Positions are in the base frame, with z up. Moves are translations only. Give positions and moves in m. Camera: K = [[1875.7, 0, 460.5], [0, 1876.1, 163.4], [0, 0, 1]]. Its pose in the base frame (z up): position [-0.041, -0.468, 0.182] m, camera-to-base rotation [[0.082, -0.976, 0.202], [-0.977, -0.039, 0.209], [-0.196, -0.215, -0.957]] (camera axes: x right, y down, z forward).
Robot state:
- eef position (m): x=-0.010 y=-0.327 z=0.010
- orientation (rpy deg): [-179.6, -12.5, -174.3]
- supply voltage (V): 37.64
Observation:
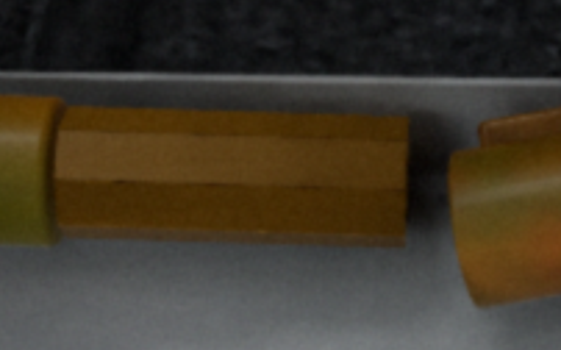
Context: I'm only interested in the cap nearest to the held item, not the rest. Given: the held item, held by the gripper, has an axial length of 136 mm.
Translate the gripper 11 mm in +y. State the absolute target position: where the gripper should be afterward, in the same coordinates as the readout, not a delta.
x=-0.010 y=-0.316 z=0.010
